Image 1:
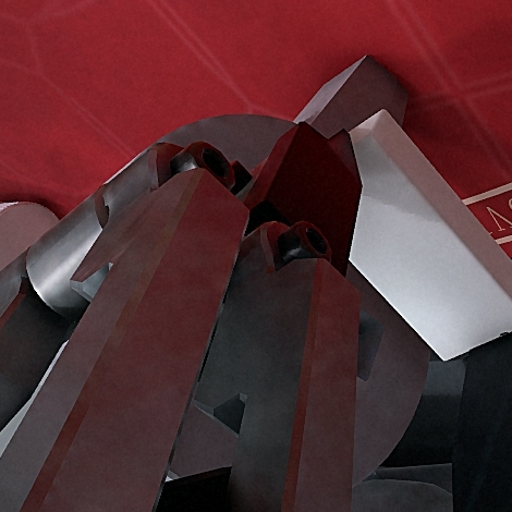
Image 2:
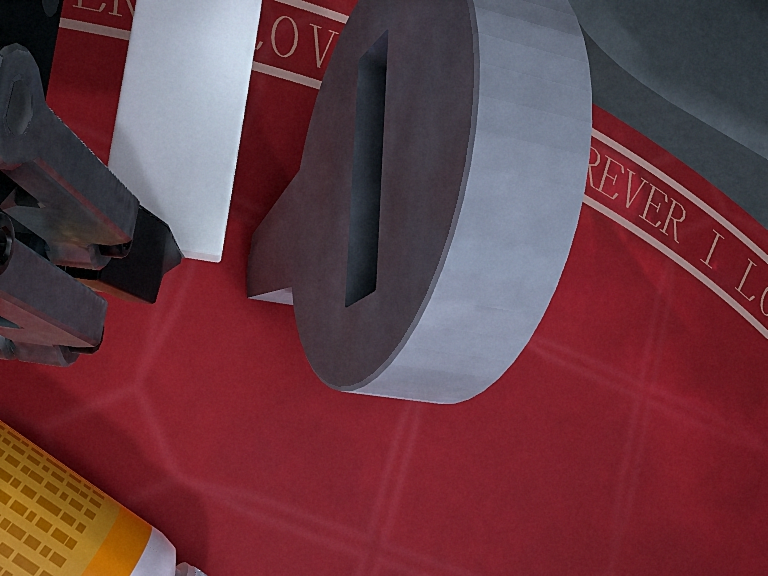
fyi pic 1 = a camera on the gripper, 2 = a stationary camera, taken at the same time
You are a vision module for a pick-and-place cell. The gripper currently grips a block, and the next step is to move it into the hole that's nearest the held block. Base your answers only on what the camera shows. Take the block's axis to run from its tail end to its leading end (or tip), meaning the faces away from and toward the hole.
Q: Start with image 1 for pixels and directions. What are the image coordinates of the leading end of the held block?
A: x=374, y=265

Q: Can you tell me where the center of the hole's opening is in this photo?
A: x=290, y=295

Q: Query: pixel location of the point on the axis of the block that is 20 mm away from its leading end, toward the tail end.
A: x=450, y=223

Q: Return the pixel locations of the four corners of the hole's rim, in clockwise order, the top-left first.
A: x=206, y=199, x=385, y=326, x=367, y=382, x=172, y=256

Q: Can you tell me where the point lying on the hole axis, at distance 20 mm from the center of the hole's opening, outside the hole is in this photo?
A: x=344, y=273

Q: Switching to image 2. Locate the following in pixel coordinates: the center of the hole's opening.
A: x=366, y=167

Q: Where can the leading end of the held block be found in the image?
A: x=241, y=131

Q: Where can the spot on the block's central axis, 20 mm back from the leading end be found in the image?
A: x=134, y=112

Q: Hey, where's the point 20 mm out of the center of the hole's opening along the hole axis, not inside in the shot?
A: x=269, y=146

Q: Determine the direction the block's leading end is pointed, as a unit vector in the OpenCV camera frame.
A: [0.98, 0.16, 0.14]

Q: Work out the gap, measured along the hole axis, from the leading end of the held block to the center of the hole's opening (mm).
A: 25.0 mm

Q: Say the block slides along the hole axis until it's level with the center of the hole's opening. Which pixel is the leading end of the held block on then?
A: x=361, y=157

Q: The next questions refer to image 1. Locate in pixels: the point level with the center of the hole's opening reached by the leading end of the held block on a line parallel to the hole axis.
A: x=305, y=291

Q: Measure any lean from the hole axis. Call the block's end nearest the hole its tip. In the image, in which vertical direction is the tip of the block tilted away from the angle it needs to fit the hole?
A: Down

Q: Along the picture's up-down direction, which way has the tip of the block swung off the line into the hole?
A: Downward

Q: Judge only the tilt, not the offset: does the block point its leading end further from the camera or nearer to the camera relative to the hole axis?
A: nearer

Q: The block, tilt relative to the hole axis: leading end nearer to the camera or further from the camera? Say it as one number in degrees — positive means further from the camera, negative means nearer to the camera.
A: -13

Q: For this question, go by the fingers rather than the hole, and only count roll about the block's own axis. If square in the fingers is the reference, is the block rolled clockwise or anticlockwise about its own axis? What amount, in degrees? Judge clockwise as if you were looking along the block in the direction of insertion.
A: 0 degrees

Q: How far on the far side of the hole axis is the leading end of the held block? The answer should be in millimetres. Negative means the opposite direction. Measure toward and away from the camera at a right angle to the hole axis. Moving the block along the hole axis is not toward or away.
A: 4.2

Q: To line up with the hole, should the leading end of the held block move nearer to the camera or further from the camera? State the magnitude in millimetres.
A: nearer, 4.2 mm

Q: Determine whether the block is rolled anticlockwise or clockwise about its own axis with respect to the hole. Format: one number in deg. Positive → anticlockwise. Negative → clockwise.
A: -11

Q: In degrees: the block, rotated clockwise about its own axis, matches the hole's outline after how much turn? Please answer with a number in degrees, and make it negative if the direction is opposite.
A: -11

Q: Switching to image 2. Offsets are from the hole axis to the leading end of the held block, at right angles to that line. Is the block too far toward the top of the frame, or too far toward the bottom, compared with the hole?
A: Too far toward the top

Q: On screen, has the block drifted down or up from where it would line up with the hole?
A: Up
